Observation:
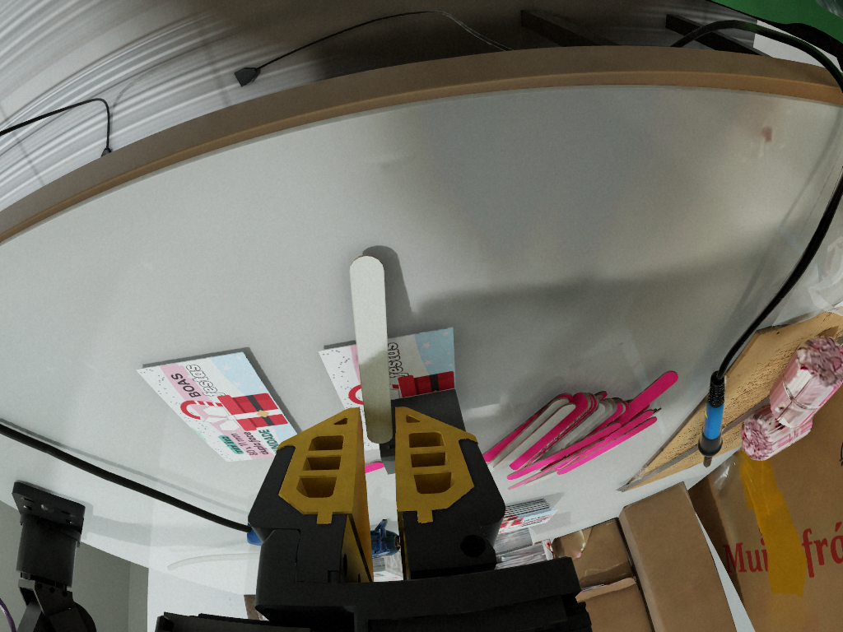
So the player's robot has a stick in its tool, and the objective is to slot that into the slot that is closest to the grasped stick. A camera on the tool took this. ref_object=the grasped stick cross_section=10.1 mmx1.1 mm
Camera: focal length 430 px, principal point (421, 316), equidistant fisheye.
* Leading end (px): (380, 442)
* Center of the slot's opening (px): (401, 444)
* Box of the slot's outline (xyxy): [388, 440, 415, 449]
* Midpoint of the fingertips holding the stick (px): (379, 419)
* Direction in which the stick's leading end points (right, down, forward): [0.00, 0.84, 0.55]
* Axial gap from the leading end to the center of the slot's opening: 0.5 cm
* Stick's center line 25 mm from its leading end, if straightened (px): (369, 413)
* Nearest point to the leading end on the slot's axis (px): (400, 439)
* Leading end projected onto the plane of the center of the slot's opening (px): (382, 448)
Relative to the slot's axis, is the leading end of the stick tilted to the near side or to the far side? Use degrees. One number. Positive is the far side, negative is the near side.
-13
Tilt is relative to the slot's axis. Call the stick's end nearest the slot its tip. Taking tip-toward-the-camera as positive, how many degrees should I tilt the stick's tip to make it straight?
-13 degrees
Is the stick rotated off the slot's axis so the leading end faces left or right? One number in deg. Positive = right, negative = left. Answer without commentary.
-10
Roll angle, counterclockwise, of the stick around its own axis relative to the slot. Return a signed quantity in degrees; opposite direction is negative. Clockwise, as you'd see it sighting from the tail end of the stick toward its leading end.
-2
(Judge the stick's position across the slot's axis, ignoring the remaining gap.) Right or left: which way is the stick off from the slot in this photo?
It's off to the left.
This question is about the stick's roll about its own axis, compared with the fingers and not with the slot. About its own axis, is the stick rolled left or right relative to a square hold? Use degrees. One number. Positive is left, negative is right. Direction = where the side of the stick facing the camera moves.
-2
